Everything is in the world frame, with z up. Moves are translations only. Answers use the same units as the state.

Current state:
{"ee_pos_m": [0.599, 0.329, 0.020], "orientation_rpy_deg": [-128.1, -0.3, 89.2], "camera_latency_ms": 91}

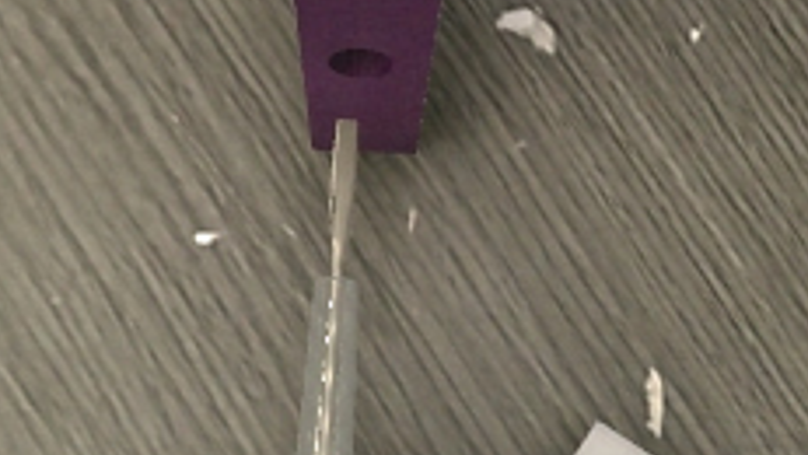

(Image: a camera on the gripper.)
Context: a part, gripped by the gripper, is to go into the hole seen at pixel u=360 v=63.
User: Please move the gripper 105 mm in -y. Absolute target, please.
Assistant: [0.599, 0.224, 0.020]
